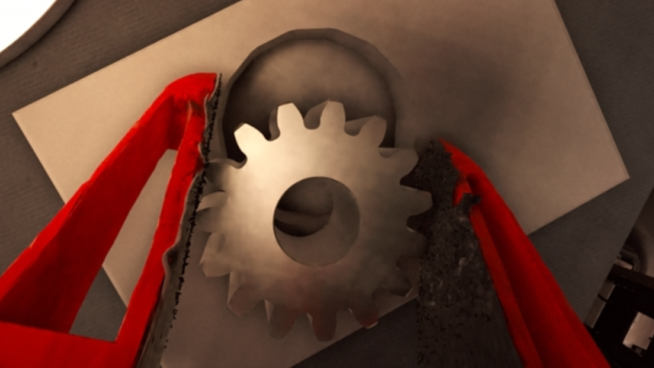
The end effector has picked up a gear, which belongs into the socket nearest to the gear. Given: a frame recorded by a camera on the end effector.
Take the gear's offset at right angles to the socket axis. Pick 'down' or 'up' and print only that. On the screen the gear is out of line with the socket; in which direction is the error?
down
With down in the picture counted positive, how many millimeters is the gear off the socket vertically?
16.6 mm
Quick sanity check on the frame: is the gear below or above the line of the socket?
Below
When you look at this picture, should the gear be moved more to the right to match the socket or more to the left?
right
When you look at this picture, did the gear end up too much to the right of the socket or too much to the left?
left
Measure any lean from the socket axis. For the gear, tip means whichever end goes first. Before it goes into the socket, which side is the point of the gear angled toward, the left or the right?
It's angled toward the left.
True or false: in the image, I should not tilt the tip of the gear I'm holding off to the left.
True
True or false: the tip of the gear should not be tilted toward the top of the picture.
False
